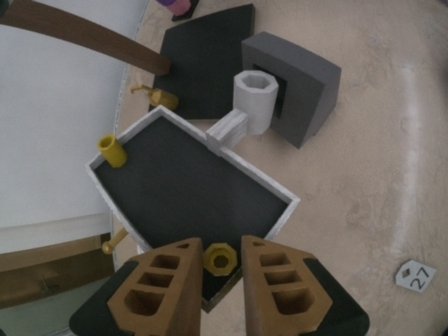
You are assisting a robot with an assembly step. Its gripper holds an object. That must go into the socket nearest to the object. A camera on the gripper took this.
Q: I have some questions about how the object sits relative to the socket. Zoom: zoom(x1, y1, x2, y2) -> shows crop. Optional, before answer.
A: zoom(60, 20, 310, 270)
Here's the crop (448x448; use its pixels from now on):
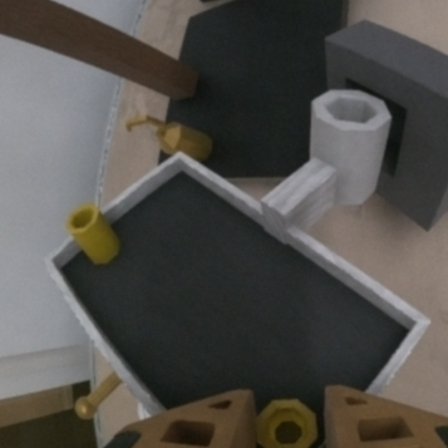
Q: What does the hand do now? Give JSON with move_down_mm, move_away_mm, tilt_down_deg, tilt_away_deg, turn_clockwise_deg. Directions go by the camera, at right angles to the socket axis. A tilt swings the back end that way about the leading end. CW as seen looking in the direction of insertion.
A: {"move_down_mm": 0.4, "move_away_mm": 0.5, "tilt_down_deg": 0, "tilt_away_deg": 11, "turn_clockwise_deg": 1}
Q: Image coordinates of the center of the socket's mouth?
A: (372, 129)
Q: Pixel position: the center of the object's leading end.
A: (364, 133)
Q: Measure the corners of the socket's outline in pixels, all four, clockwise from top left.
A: (345, 76), (407, 109), (394, 178), (345, 145)
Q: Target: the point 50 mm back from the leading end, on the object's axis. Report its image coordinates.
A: (293, 190)
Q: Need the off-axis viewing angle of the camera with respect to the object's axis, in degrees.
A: 43 degrees
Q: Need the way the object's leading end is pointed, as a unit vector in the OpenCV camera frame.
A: [0.65, -0.64, 0.40]
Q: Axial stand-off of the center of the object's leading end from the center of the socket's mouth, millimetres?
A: 5.2 mm
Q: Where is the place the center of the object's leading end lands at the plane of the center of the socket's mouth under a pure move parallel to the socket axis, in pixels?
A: (371, 128)
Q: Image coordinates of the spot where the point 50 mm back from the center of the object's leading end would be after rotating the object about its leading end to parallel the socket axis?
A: (284, 196)
